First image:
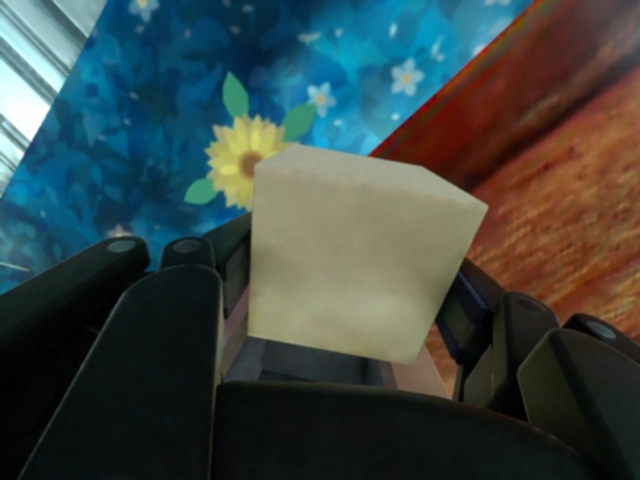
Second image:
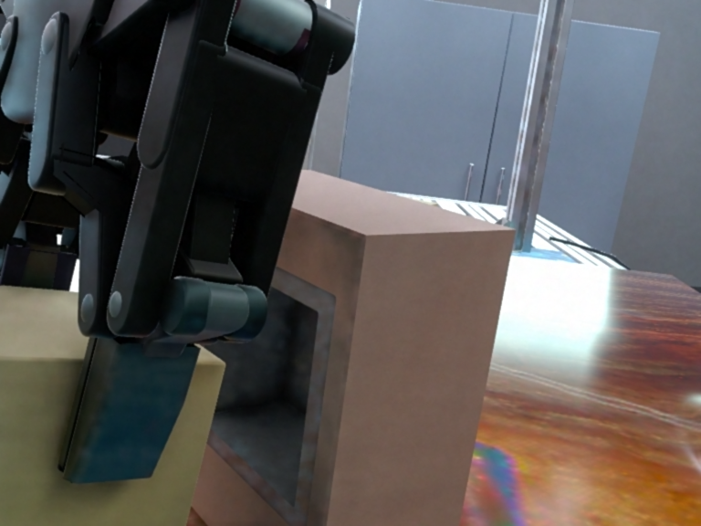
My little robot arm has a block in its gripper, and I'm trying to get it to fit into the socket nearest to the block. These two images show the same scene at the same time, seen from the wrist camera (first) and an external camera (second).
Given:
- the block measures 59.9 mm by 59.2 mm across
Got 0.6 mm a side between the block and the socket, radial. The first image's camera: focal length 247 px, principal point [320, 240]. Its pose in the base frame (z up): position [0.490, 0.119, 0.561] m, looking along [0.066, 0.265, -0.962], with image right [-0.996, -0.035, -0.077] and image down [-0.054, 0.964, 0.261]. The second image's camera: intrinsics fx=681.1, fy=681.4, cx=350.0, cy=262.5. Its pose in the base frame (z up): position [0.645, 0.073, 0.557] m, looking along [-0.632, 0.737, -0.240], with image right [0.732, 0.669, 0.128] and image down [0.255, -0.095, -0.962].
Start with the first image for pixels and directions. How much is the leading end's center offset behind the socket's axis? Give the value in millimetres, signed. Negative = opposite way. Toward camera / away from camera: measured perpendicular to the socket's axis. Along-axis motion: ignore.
11.0

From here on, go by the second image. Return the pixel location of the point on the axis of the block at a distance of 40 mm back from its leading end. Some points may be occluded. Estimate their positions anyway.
[2, 430]

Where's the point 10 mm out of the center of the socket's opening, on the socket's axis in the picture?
[221, 377]

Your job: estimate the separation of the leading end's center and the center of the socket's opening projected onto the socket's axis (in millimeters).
31.5 mm

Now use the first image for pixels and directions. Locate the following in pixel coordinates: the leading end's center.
[332, 297]

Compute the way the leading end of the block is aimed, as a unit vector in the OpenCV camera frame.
[-0.16, 0.88, 0.44]

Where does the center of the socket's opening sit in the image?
[317, 370]

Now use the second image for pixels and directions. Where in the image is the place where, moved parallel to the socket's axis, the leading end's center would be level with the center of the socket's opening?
[246, 403]

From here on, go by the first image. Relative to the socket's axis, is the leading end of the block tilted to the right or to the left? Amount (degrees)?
0.0 deg

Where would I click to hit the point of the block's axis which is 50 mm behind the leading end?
[356, 193]

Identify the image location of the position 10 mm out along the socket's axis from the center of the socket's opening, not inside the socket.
[321, 352]

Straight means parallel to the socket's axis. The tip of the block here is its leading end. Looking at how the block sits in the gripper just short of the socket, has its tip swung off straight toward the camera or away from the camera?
Its tip has swung 10.6° away from the camera.

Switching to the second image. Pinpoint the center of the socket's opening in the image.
[250, 372]

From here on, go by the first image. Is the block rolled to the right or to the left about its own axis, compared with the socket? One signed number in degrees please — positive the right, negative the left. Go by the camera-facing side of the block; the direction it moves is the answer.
1.3

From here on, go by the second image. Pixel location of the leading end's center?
[151, 423]

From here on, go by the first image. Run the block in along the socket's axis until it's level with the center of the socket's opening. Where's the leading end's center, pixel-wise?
[320, 353]

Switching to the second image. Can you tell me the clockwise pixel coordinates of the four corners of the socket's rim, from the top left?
[212, 253], [318, 312], [294, 508], [198, 417]

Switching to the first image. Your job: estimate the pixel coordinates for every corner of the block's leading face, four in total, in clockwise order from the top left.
[283, 255], [386, 273], [412, 367], [246, 336]
